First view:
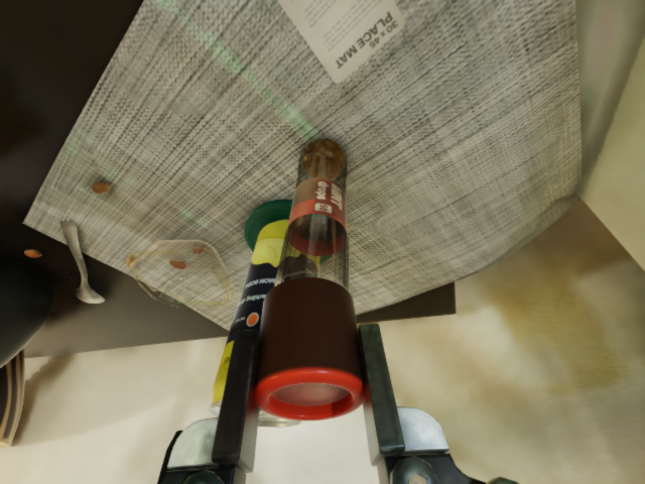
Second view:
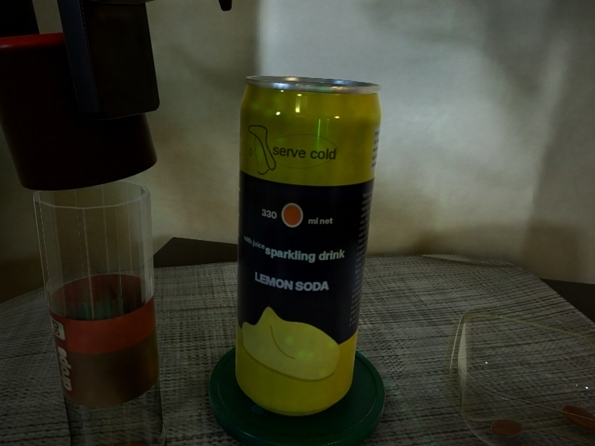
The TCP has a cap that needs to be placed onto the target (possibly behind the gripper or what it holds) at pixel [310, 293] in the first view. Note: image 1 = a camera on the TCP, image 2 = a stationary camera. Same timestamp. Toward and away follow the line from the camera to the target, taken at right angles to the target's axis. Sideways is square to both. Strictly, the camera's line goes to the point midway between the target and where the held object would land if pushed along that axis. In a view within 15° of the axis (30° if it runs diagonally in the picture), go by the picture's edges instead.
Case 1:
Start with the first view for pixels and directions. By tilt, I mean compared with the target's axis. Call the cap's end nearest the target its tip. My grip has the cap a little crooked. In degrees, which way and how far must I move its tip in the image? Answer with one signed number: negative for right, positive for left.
-5°

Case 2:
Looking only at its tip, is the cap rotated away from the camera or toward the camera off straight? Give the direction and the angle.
Away from the camera, 7°

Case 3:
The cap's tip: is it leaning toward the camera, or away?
away
